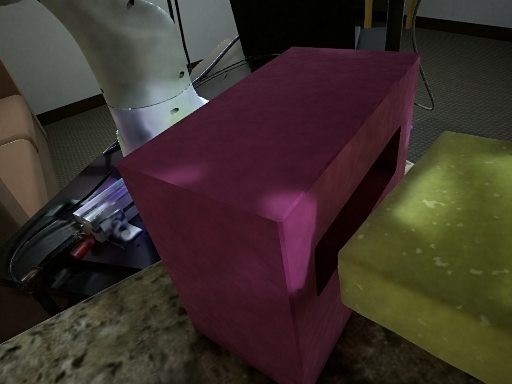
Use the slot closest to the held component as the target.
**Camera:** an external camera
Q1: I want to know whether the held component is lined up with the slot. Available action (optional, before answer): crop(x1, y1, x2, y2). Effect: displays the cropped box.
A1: crop(232, 104, 512, 384)
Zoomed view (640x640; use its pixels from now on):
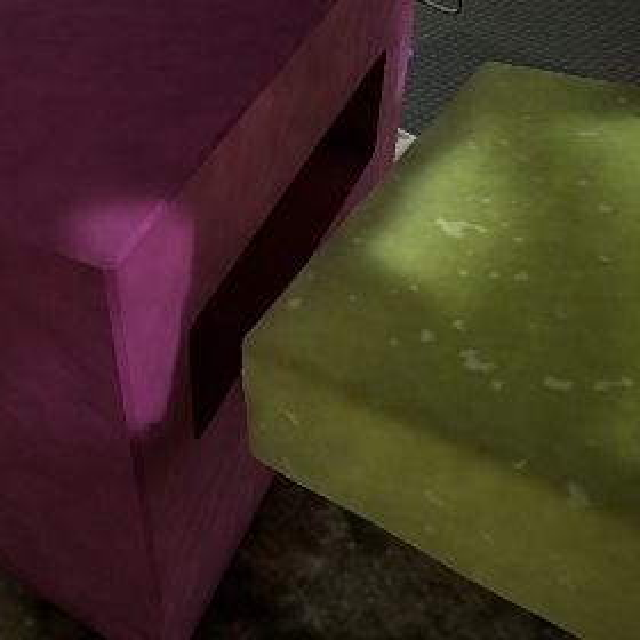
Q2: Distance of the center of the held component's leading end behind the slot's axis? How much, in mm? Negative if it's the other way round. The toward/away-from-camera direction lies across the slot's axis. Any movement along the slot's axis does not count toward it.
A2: -1.6
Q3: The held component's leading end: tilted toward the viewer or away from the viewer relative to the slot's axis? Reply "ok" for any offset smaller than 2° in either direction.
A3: Away
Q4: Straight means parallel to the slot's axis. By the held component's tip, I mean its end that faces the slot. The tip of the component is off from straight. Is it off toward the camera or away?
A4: away
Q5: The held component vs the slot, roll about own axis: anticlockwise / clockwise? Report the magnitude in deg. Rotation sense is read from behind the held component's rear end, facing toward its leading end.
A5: 0°
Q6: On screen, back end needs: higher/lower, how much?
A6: Higher, 3°
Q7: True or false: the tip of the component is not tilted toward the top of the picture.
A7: False
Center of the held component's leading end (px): (374, 234)
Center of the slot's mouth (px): (302, 220)
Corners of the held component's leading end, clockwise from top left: (481, 55), (466, 167), (241, 455), (231, 338)
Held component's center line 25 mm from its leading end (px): (584, 302)
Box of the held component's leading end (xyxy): [231, 55, 481, 455]
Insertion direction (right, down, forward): [-0.81, -0.26, 0.52]
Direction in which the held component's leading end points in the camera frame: [-0.72, -0.29, 0.63]
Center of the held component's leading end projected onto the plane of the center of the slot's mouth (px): (301, 214)
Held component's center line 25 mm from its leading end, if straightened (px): (588, 293)
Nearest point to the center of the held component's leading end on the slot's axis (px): (374, 241)
